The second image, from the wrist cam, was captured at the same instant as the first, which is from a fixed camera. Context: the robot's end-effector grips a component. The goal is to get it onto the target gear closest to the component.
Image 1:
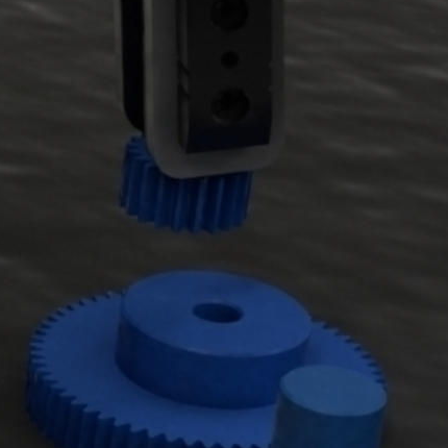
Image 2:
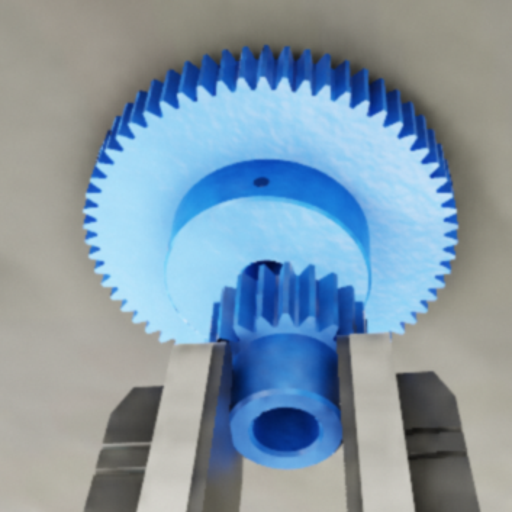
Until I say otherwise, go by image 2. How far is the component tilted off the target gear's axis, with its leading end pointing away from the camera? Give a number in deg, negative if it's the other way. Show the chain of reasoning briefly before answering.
Leading end at (288, 321)
20 mm back along its center line: (286, 431)
If it were straight, that would be at (283, 430)
The difference has a component of 0.6 px farther from the camera
At about 5.38 px/mm, that's 0.6 / 5.38 = 0.1 mm
Its tail end leans asin(0.1 / 20) = 0° that way
=> 0
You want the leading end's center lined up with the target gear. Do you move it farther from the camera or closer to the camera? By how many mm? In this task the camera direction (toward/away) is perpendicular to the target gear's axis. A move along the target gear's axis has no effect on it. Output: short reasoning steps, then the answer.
Image 2: leading end at (288, 321), target gear at (267, 282)
Image 1: leading end at (182, 208), target gear at (216, 310)
Let g be the gap along the axis, d the offset away from image 2's camera, and s the offset to the right in image 2
s ≈ 3.6 mm
In image 2 it looks 5.2 mm out along the axis: 0.65 g + 0.76 d - 0.01 s = 5.2
In image 1 it looks -8.2 mm across the axis (right is positive): 0.98 d - 0.19 s = -8.2
Solving: g = 17.0 mm, d = -7.7 mm
=> 7.7 mm farther
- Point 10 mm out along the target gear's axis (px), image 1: (224, 257)
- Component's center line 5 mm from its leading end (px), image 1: (186, 181)
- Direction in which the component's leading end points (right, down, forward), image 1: [-0.12, 0.92, 0.38]
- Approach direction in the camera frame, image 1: [-0.12, 0.91, 0.40]
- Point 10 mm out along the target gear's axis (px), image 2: (264, 326)
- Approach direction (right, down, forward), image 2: [0.02, -0.62, 0.78]
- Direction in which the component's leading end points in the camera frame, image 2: [0.01, -0.63, 0.78]
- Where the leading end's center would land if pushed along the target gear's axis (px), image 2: (292, 246)
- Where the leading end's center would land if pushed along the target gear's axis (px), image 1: (170, 299)
